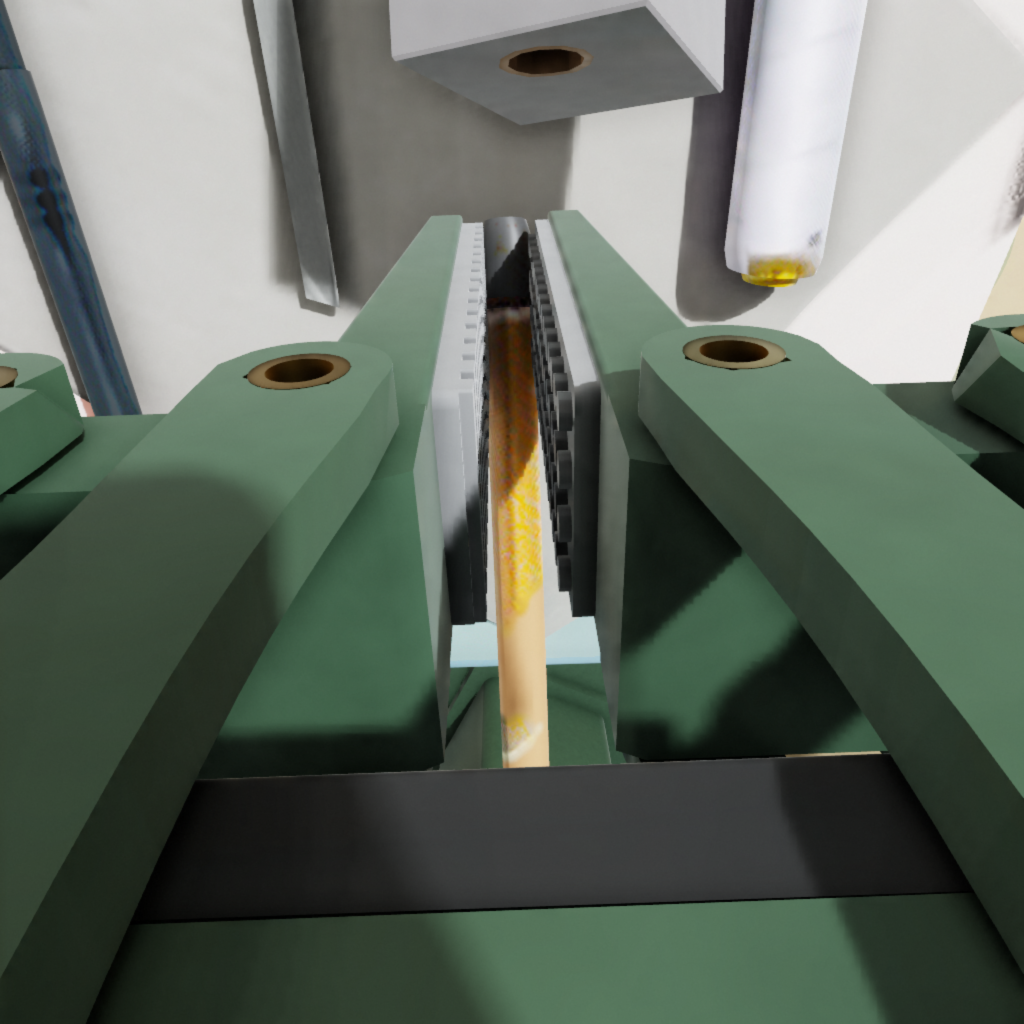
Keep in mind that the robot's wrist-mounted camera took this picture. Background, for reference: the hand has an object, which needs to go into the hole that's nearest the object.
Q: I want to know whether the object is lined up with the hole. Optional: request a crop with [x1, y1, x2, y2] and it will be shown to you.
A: [230, 0, 780, 550]
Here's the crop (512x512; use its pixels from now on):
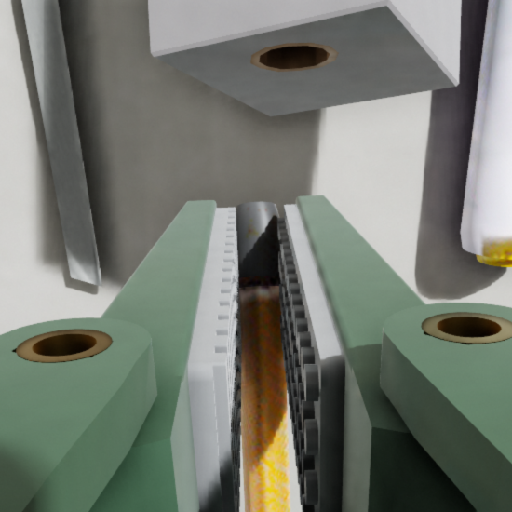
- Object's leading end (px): (255, 204)
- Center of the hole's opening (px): (293, 58)
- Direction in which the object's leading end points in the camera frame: [-0.04, -0.98, -0.19]
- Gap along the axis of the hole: 22 mm
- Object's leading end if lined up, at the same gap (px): (296, 206)
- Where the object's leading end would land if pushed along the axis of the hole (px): (252, 53)
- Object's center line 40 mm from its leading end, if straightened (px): (262, 447)

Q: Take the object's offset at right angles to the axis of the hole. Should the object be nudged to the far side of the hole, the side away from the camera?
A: Yes

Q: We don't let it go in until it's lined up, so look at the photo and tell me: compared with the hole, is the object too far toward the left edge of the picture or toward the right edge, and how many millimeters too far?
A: Toward the left edge, 7 mm

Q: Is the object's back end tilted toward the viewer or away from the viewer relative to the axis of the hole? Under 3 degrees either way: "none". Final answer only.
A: none

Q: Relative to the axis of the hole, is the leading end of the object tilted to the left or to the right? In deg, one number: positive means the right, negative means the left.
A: -0.8
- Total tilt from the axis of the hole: 1.3 degrees
